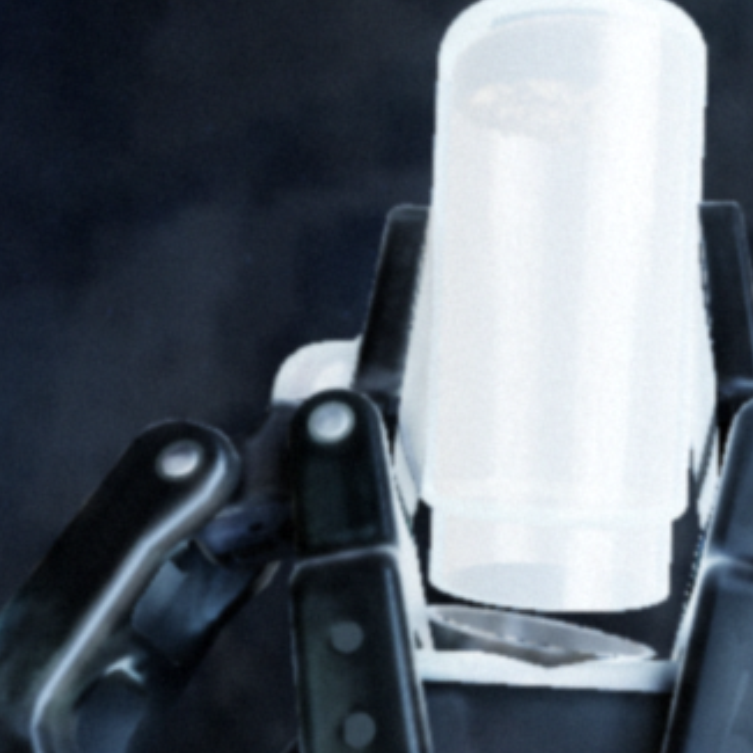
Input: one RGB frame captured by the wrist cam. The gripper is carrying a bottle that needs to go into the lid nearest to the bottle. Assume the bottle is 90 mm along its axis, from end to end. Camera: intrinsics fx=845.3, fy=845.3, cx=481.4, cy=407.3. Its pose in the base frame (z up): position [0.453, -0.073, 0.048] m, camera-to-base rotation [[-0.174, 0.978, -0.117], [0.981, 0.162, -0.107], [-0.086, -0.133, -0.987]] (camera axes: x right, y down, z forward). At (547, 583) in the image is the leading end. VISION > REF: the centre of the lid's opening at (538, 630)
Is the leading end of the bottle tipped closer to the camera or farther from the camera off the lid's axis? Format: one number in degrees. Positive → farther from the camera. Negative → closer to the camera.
8
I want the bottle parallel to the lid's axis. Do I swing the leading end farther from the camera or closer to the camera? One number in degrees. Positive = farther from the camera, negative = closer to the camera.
-8
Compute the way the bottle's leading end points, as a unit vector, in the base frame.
[0.98, 0.12, -0.14]
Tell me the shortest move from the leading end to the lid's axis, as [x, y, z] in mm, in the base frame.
[0.2, -0.1, -22.6]
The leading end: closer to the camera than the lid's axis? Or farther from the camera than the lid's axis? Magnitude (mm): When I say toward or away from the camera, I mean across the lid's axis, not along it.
Hard to tell from this view: probably between 31.0 mm closer and 16.0 mm closer. I'd look again from closer, or from another side.
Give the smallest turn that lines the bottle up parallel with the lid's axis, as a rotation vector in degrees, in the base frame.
[0, -8, -7]
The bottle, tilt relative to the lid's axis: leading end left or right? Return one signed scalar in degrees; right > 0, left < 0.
7
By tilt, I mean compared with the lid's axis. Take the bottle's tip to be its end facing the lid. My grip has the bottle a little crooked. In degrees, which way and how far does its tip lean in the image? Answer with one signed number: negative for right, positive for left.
-7°
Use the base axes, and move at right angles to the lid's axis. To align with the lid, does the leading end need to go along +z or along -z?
-z
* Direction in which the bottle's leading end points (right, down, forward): [-0.04, 1.00, 0.01]
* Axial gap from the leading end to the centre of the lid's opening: 10.2 mm
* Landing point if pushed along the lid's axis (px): (537, 647)
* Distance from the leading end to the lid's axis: 22.6 mm
